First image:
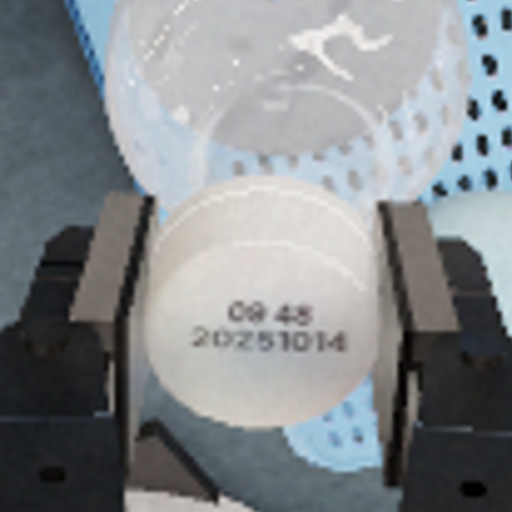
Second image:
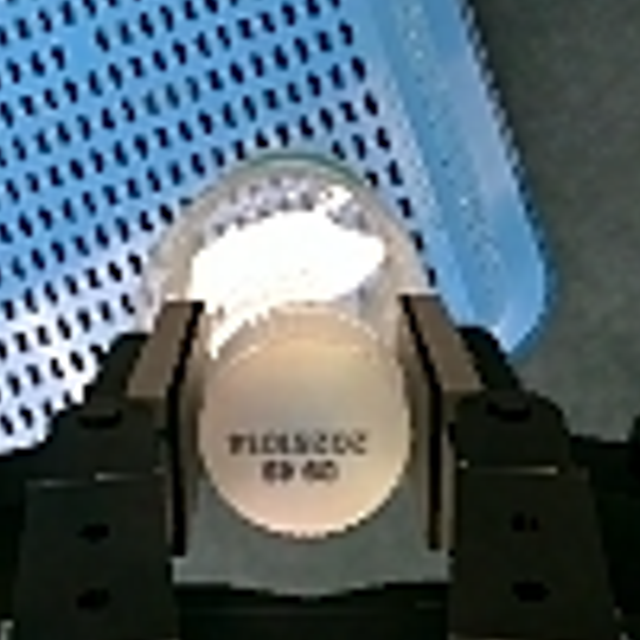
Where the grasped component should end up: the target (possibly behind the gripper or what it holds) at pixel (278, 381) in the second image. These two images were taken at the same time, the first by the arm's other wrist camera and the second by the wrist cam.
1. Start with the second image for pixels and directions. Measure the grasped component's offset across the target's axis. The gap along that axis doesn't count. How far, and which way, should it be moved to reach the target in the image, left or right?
4 mm left
